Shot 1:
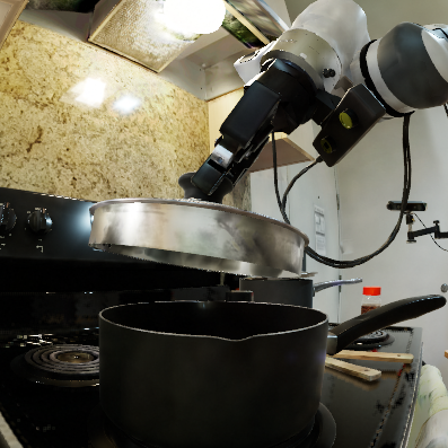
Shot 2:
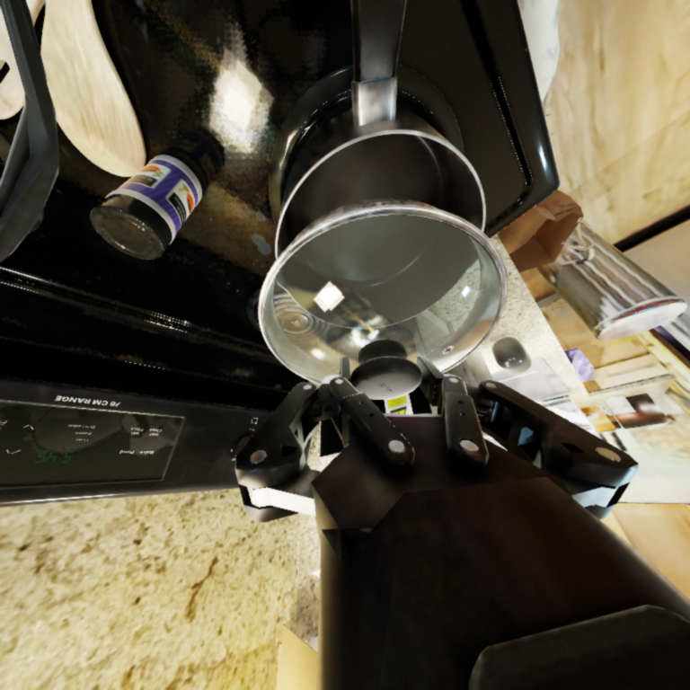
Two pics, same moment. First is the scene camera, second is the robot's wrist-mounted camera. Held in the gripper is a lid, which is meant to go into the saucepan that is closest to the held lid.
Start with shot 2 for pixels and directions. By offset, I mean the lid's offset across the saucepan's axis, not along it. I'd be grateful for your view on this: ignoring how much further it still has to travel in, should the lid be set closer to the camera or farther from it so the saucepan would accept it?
closer
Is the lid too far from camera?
Yes
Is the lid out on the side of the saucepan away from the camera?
Yes
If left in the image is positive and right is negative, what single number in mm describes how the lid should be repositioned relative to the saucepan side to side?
-11.9 mm
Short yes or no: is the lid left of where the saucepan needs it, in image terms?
Yes
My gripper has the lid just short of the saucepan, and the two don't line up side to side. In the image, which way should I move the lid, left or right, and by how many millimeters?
Right, 11.9 mm
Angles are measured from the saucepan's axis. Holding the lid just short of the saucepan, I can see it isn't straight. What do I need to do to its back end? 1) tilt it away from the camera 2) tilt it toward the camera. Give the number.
1
